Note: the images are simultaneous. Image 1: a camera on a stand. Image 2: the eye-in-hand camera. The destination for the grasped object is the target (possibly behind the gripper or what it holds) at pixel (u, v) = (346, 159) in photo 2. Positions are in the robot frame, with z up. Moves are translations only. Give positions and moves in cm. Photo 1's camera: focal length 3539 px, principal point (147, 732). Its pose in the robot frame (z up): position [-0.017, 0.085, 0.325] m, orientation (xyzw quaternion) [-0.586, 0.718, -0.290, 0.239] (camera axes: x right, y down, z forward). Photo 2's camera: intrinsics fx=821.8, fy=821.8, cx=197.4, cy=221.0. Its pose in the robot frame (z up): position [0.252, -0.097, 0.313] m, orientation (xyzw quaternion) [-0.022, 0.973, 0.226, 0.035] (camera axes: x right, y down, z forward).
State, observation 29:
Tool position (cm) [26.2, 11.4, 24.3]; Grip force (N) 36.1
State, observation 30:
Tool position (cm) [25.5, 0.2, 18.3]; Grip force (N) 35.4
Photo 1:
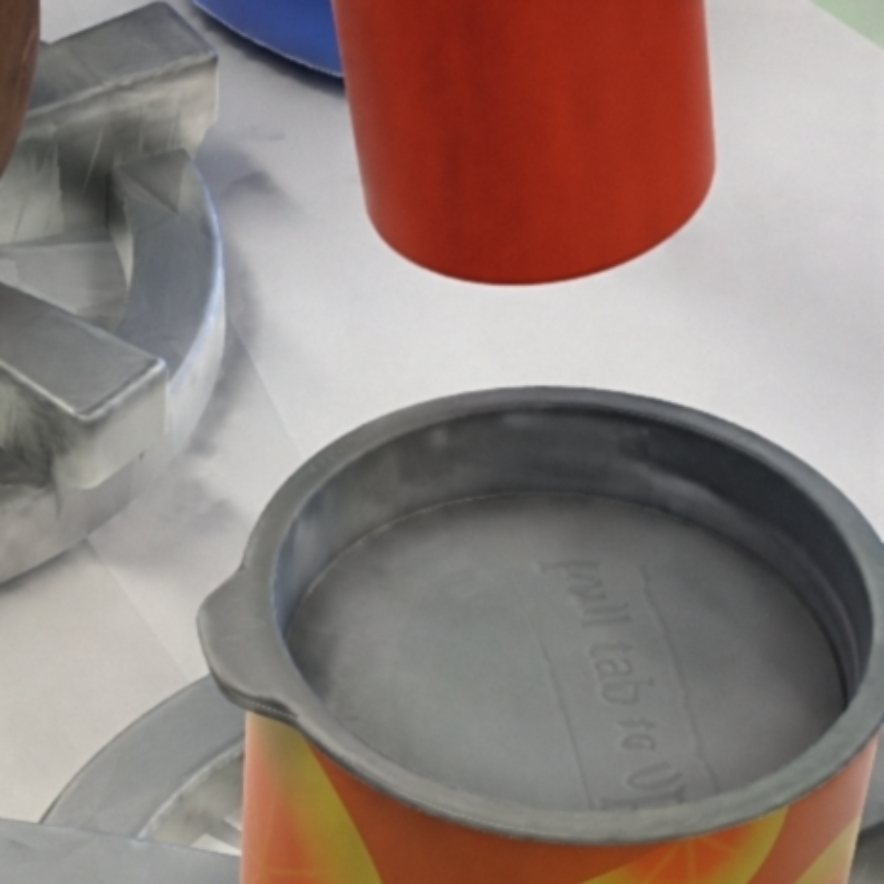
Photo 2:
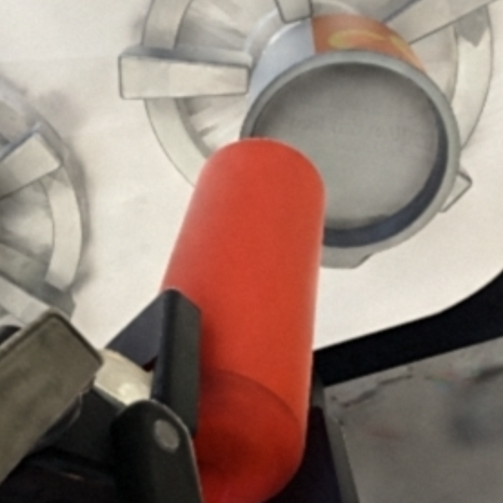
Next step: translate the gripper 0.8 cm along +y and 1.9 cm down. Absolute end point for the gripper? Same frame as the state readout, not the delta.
[25.5, 1.0, 16.4]
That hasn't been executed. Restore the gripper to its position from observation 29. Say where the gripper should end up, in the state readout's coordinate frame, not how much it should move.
[26.2, 11.4, 24.3]
